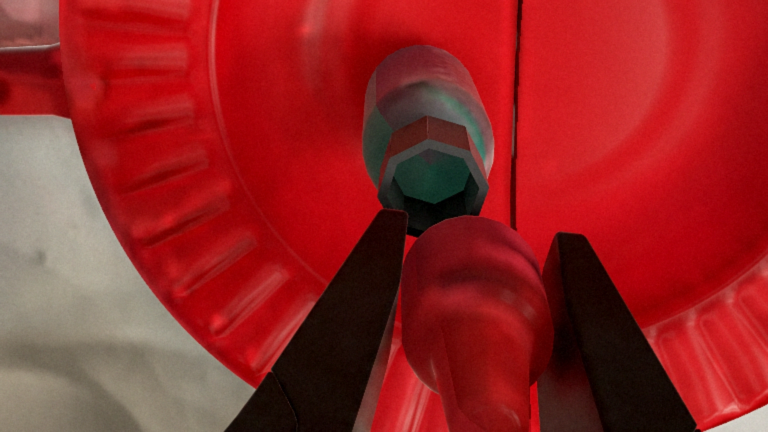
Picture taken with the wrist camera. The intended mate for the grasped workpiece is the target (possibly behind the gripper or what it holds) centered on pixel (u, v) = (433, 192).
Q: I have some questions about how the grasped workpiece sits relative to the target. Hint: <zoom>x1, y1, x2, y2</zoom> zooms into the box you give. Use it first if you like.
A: <zoom>210, 32, 610, 432</zoom>
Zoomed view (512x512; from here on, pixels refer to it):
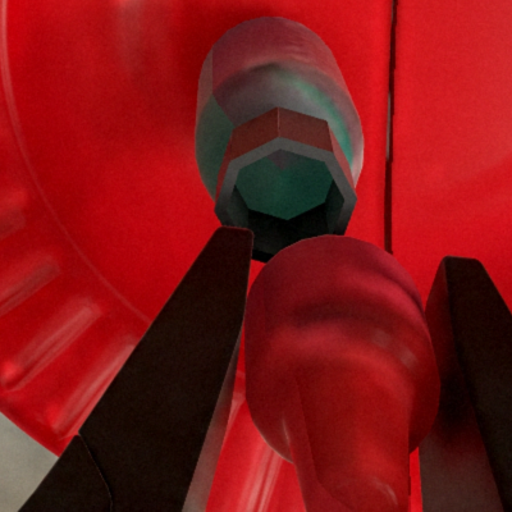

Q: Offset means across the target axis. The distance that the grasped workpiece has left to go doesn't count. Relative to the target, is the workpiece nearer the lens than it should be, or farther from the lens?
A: Farther

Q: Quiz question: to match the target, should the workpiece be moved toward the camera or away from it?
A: Toward it

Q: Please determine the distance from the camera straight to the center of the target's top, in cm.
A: 12.8 cm

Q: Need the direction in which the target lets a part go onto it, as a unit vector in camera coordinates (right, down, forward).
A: [0.03, -0.38, 0.92]

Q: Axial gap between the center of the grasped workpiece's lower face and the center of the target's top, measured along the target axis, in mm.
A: 8.6 mm

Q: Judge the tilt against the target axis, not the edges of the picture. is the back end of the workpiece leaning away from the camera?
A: yes

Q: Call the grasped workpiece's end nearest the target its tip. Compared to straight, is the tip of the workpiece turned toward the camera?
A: Yes

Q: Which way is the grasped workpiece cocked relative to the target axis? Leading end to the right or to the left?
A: Right

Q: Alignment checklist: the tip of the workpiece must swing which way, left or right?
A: left

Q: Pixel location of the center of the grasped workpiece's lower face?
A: (333, 316)

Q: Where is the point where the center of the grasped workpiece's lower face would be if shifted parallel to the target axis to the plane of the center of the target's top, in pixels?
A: (328, 284)

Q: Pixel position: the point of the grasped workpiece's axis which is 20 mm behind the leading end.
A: (339, 419)

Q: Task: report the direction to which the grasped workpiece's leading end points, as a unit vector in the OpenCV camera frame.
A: [0.06, -0.44, 0.89]

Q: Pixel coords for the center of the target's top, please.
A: (286, 204)

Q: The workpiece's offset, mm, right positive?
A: 4.0 mm

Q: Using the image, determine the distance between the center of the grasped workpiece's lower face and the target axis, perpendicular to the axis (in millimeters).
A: 11.7
